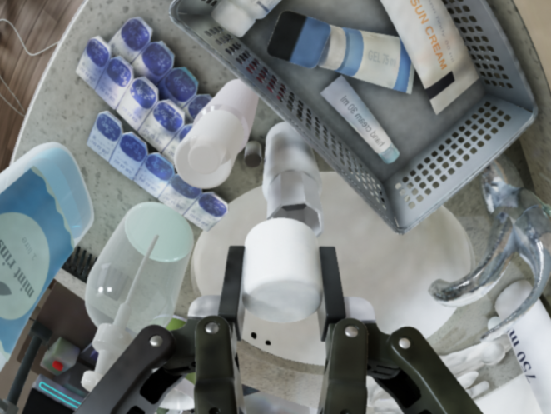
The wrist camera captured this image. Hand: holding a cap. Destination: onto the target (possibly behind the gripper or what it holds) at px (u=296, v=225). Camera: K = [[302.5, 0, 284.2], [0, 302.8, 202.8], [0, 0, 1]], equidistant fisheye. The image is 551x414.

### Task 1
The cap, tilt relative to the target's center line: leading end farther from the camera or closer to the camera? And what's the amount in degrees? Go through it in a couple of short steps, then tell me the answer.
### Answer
If it were straight, the cap would be seen about 40° from end-on
It's seen about 44° from end-on
Its back end leans 44 - 40 = 4° farther from the camera, so its leading end points closer to the camera
=> Closer, 4 degrees
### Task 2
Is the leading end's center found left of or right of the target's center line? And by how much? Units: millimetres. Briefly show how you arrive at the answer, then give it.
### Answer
Leading end at (281, 243), target at (296, 225)
Gap along the axis ≈ 6.8 mm
Pushed straight on, it lands at (281, 235)
Its miss has a component of 15.4 px left
Scale that way ≈ 2.05 px/mm
Offset = 15.4 / 2.05 = 7.5 mm
=> Left, 7.5 mm
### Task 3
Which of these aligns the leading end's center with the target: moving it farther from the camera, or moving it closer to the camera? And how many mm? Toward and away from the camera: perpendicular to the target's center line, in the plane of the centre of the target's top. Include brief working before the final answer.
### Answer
Leading end at (281, 243), target at (296, 225)
Gap along the axis ≈ 6.8 mm
Pushed straight on, it lands at (281, 235)
Its miss has a component of 8.7 px farther from the camera
Scale that way ≈ 1.64 px/mm
Offset = 8.7 / 1.64 = 5.3 mm
=> Closer, 5.3 mm
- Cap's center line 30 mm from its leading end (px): (282, 294)
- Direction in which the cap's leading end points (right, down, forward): [-0.02, -0.59, 0.81]
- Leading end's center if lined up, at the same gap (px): (296, 234)
